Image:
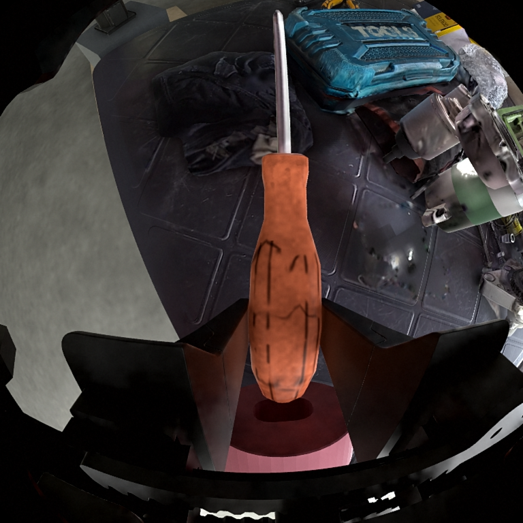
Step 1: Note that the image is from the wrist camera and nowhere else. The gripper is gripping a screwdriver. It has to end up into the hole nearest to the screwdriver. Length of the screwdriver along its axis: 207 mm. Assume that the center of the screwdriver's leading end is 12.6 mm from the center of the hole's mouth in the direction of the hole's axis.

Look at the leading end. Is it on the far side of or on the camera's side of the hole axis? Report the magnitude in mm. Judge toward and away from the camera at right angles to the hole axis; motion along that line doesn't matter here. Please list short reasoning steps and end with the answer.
Leading end at [282, 396], hole at [283, 408]
Gap along the axis ≈ 12.6 mm
Pushed straight in, it lands at [283, 417]
Its miss has a component of 8.3 px towards the camera
Scale that way ≈ 0.98 px/mm
Offset = 8.3 / 0.98 = 8.5 mm
Final answer: camera's side, 8.5 mm
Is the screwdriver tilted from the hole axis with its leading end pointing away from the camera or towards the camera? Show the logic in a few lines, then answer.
If it were straight, the screwdriver would be seen about 61° from end-on
It's seen about 53° from end-on
Its rear end leans 61 - 53 = 8° towards the camera, so its leading end points away from the camera
Final answer: away
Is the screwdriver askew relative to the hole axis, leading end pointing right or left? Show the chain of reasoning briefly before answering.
Leading end at [282, 396]
50 mm back along its center line: [285, 298]
If it were straight, that would be at [278, 296]
The difference has a component of 6.7 px right
At about 2.31 px/mm, that's 6.7 / 2.31 = 2.9 mm
Its rear end leans asin(2.9 / 50) = 3° that way, so its leading end points left
Final answer: left
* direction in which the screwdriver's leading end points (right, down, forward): [0.01, 1.00, 0.10]
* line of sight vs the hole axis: 58°
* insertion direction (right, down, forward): [0.05, 1.00, -0.05]
